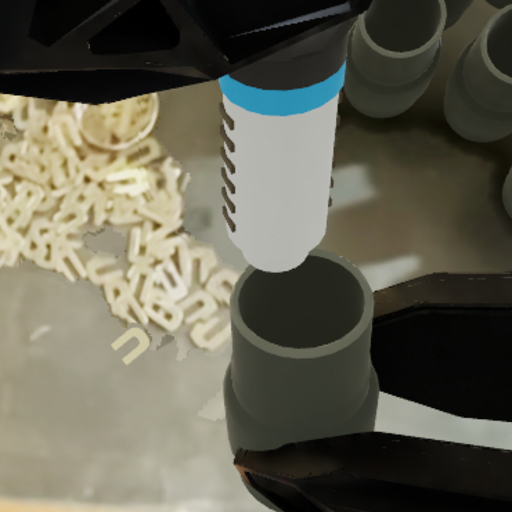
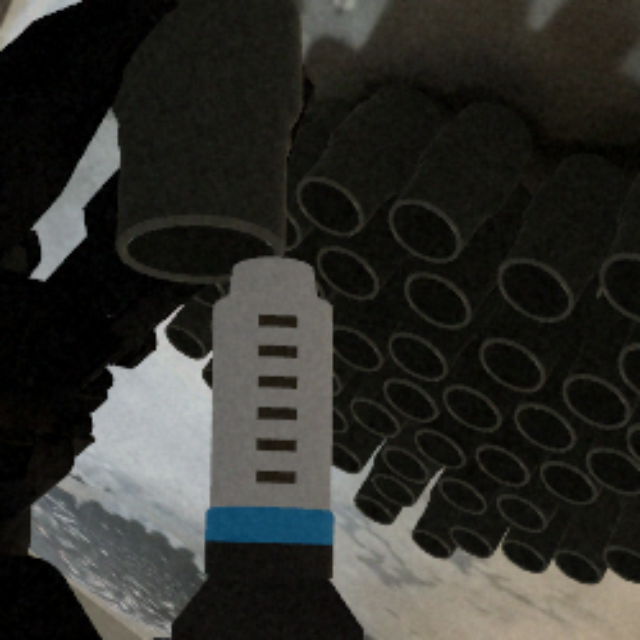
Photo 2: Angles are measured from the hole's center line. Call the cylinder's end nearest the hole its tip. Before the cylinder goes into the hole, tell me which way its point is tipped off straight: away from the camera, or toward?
Toward

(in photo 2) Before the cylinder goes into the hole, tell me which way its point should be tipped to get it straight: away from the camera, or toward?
Away

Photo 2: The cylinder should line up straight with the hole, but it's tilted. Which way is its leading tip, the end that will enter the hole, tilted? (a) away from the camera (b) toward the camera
b

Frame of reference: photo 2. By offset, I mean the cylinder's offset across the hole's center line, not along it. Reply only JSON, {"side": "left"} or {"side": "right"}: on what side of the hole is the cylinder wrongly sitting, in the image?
{"side": "right"}

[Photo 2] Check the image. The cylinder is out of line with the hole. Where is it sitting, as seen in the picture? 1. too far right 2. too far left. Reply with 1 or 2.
1
